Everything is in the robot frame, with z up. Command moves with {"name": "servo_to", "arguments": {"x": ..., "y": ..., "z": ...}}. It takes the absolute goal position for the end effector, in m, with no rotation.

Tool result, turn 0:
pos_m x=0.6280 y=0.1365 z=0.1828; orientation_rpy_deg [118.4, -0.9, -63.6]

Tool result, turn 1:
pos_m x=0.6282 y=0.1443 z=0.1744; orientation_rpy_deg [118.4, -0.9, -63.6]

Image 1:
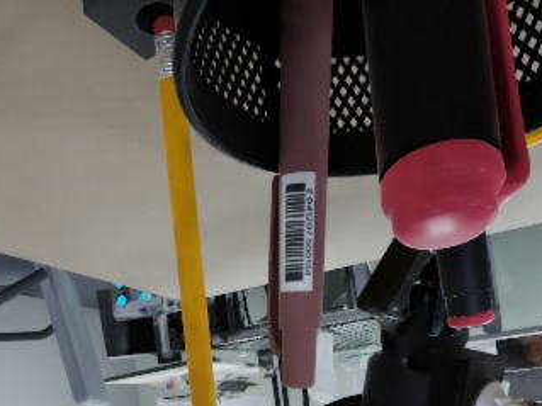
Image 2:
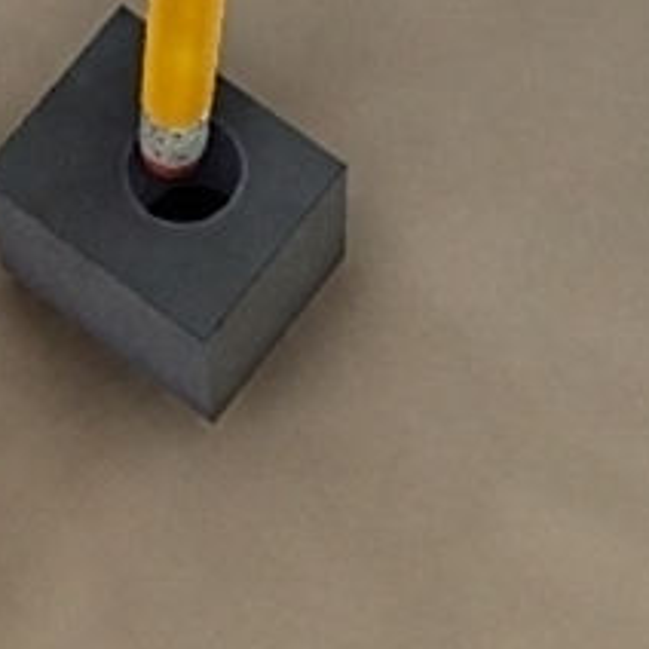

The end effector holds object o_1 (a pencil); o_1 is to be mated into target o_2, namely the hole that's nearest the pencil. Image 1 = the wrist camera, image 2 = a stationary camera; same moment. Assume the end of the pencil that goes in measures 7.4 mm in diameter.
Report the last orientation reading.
[118.4, -0.9, -63.6]
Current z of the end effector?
0.1744
